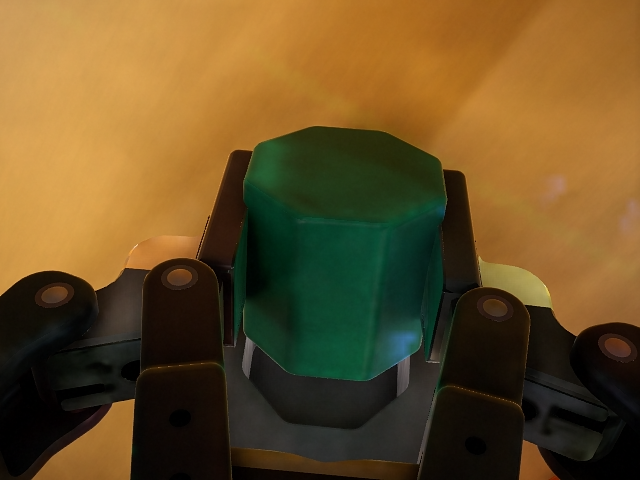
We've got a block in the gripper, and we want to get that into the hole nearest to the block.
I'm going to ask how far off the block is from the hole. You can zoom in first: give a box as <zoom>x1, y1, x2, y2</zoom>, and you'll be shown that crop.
<zoom>140, 100, 520, 480</zoom>
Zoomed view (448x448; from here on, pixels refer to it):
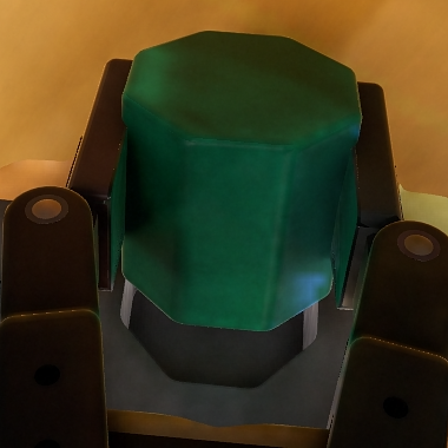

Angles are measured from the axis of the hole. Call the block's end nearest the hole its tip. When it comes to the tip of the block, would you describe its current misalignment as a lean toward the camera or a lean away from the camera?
Toward

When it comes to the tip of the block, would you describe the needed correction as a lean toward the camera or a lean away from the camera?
Away

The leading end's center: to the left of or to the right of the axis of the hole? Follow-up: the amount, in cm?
0.0 cm

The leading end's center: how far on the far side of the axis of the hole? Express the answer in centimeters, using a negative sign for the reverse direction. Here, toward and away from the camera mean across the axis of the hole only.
0.0
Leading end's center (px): (227, 258)
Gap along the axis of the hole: 1.4 cm
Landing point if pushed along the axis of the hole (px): (223, 290)
